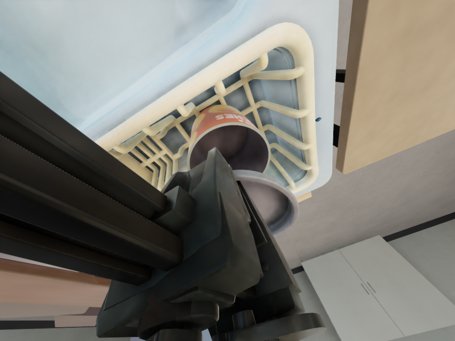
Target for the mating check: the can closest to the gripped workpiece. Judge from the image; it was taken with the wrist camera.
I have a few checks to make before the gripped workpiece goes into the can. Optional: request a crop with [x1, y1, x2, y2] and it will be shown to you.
[120, 40, 320, 240]
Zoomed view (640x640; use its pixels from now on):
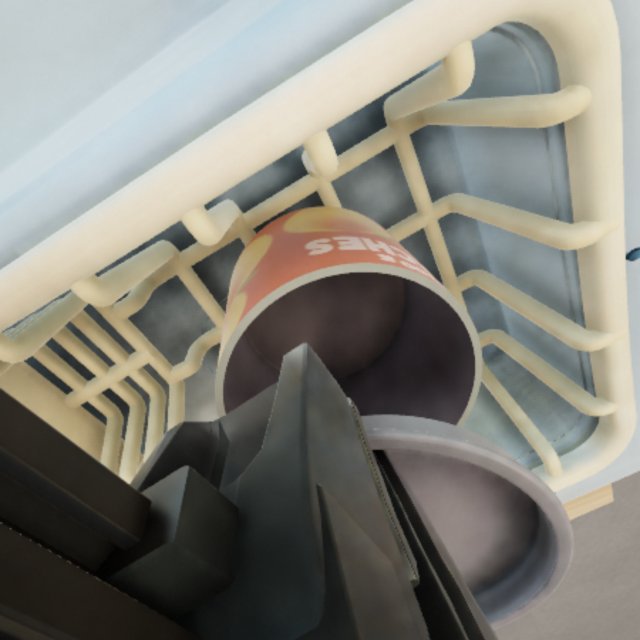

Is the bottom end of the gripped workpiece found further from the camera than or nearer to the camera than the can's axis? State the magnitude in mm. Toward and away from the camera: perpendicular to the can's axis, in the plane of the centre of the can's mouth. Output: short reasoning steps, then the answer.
Leading end at (384, 528), can at (353, 397)
Gap along the axis ≈ 29.5 mm
Pushed straight in, it lands at (357, 435)
Its miss has a component of 37.5 px further from the camera
Scale that way ≈ 3.16 px/mm
Offset = 37.5 / 3.16 = 11.9 mm
Final answer: 11.9 mm further

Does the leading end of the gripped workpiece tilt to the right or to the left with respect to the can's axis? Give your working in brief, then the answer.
Leading end at (384, 528)
10 mm back along its center line: (385, 573)
If it were straight, that would be at (398, 572)
The difference has a component of 12.9 px to the left
At about 5.45 px/mm, that's 12.9 / 5.45 = 2.4 mm
Its rear end leans asin(2.4 / 10) = 14° that way, so its leading end points to the right
Final answer: right

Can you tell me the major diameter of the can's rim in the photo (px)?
257

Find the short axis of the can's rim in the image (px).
208

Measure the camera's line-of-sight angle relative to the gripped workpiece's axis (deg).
53
